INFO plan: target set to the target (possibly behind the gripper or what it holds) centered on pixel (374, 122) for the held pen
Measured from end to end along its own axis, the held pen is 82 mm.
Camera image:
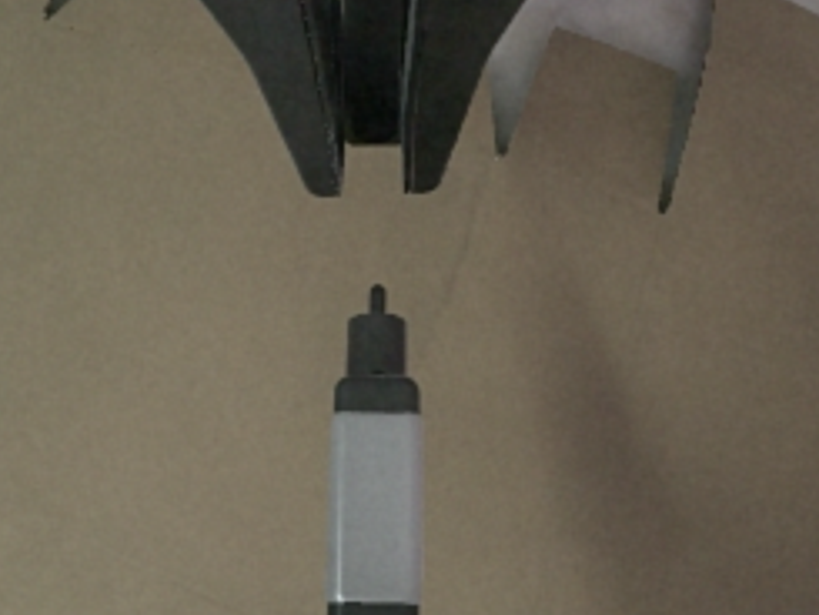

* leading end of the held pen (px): (378, 284)
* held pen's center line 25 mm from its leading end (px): (376, 437)
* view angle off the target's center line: 51°
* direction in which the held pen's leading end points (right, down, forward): [0.02, -0.90, 0.44]
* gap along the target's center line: 27.6 mm
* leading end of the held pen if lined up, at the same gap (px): (372, 264)
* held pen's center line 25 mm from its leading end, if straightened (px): (376, 436)
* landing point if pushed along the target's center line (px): (378, 146)
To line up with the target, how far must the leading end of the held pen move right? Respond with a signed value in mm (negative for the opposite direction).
-0.8
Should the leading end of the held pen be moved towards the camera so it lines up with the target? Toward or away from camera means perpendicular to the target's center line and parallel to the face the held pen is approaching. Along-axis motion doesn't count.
yes
